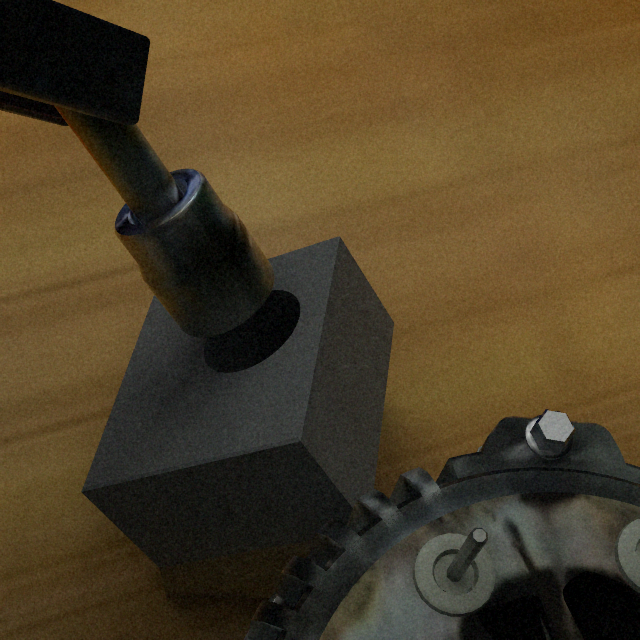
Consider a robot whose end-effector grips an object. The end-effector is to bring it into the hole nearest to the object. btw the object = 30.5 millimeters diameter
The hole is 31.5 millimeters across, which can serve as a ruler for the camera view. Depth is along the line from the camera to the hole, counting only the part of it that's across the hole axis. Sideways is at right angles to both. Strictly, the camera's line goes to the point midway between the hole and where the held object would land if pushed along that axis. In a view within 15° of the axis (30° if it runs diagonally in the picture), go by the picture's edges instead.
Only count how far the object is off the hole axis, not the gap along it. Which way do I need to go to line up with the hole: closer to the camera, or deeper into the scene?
Closer to the camera.
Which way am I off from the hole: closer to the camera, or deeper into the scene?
Deeper into the scene.
